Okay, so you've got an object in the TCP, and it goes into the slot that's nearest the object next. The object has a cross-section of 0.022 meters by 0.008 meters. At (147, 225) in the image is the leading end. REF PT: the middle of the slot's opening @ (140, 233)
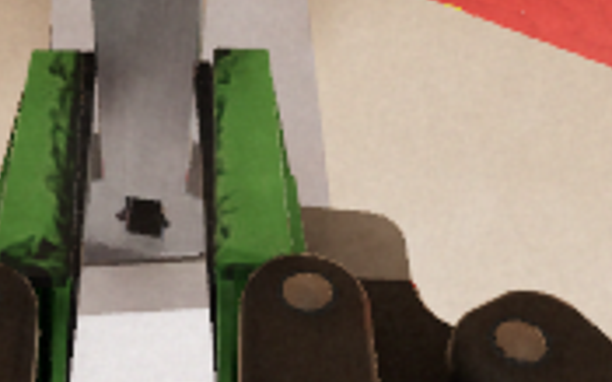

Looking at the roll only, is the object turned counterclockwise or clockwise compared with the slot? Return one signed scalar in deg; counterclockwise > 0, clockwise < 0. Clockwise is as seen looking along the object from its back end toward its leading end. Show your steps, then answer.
Across its leading end, its midline runs from (102, 218) to (192, 232)
Matched to the slot, that would run from (101, 227) to (192, 223)
So it's rolled about 12° clockwise
Final answer: -12
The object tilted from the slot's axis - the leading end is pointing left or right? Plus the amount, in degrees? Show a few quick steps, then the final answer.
Leading end at (147, 225)
50 mm back along its center line: (149, 105)
If it were straight, that would be at (145, 99)
The difference has a component of 4.6 px right
At about 7.58 px/mm, that's 4.6 / 7.58 = 0.6 mm
Its back end leans asin(0.6 / 50) = 1° that way, so its leading end points left
Final answer: Left, 1°
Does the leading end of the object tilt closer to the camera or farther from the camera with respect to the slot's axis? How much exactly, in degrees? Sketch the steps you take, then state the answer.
If it were straight, the object would be seen about 18° from end-on
It's seen about 17° from end-on
Its back end leans 18 - 17 = 1° closer to the camera, so its leading end points farther from the camera
Final answer: Farther, 1°
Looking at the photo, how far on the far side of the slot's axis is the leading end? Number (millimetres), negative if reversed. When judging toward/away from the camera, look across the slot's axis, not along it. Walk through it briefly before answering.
Leading end at (147, 225), slot at (140, 233)
Gap along the axis ≈ 22.9 mm
Pushed straight in, it lands at (148, 268)
Its miss has a component of 34.7 px closer to the camera
Scale that way ≈ 5.63 px/mm
Offset = 34.7 / 5.63 = 6.2 mm
Final answer: -6.2
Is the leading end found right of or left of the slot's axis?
Right
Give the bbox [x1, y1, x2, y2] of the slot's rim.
[76, 206, 204, 262]
